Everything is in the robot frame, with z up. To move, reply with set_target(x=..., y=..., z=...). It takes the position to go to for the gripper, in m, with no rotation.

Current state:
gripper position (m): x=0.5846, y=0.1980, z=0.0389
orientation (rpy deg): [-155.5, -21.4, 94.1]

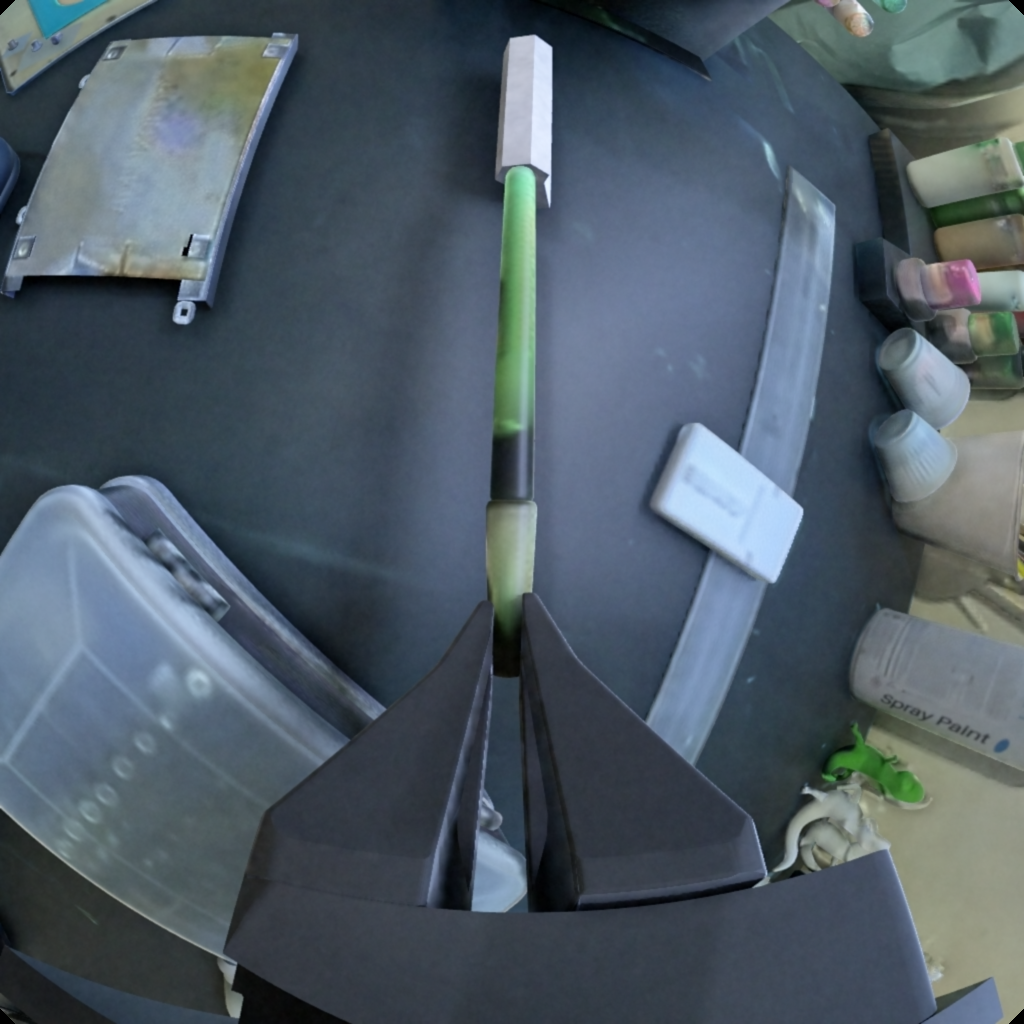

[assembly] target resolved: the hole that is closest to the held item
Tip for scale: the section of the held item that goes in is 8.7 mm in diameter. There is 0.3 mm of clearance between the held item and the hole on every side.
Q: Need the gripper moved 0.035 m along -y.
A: set_target(x=0.5846, y=0.1630, z=0.0389)
